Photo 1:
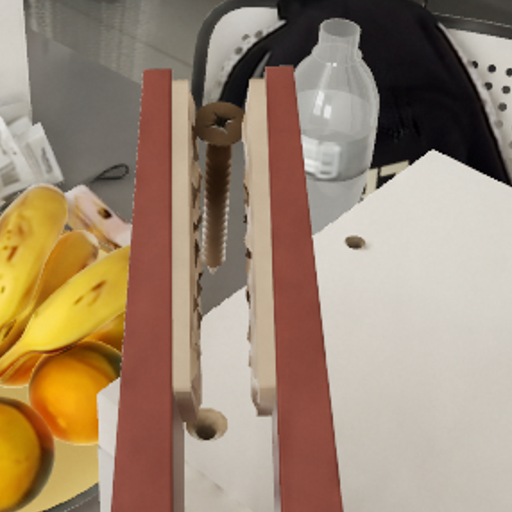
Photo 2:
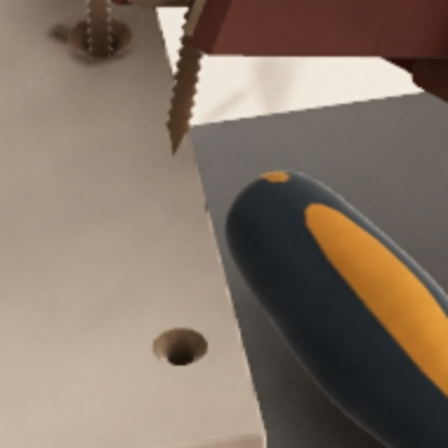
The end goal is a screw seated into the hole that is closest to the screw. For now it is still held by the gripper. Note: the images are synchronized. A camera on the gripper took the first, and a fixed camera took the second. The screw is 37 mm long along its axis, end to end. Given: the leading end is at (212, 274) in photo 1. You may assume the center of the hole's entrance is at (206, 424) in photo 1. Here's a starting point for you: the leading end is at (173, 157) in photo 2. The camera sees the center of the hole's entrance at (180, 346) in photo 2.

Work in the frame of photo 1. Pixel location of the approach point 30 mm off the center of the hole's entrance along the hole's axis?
(213, 299)
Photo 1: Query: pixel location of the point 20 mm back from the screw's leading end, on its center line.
(216, 198)
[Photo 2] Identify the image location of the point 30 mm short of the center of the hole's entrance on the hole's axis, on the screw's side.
(173, 182)
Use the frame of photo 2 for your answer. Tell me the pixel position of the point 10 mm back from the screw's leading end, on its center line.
(184, 91)
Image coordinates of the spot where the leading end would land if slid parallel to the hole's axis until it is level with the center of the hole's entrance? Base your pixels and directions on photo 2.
(180, 349)
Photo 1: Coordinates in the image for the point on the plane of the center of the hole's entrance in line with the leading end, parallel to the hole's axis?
(204, 422)
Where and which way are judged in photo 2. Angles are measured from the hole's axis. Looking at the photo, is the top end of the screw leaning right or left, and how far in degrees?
Right, 10.5°
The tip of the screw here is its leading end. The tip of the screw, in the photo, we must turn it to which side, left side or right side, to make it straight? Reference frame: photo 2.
right
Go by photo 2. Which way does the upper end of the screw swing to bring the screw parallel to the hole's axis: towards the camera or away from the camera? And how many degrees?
12.1 deg towards
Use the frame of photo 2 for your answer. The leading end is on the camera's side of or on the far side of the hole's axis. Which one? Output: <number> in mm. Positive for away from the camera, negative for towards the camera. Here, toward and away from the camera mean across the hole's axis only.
-0.6
